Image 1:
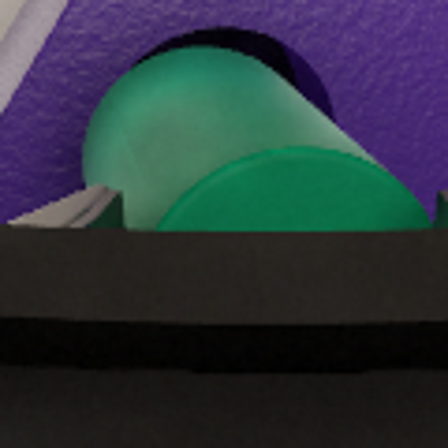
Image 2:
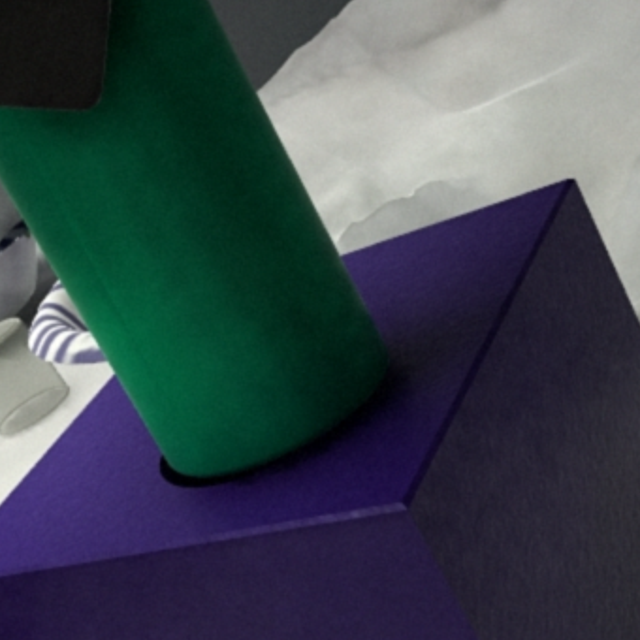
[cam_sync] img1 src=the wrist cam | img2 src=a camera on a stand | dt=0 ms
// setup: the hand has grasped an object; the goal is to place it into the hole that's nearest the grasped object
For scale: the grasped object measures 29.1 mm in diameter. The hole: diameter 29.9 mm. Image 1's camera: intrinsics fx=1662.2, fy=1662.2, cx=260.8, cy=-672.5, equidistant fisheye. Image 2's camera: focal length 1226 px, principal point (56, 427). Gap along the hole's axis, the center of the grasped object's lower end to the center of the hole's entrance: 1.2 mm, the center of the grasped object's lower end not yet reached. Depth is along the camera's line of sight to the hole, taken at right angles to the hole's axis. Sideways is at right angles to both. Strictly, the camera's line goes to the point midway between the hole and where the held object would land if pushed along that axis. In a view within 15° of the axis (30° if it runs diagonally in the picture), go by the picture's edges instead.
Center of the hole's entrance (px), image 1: (219, 140)

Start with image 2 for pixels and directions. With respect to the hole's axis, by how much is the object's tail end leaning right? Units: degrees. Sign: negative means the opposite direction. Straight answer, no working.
1
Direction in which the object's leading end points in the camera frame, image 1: [-0.18, 0.26, 0.95]
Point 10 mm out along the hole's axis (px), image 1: (232, 157)

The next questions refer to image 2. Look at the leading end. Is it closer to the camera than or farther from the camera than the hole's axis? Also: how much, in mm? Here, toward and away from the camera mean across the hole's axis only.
3.1 mm closer

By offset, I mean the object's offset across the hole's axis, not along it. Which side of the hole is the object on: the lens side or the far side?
the lens side
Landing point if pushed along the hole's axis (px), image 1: (196, 154)
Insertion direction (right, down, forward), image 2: [0.51, 0.80, 0.30]
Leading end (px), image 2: (276, 407)
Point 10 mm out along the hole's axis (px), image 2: (227, 345)
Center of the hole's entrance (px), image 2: (266, 413)
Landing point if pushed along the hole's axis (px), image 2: (281, 415)

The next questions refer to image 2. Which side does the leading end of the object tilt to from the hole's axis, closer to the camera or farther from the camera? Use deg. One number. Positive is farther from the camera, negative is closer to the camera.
-1
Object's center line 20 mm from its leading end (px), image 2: (197, 265)
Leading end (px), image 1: (198, 156)
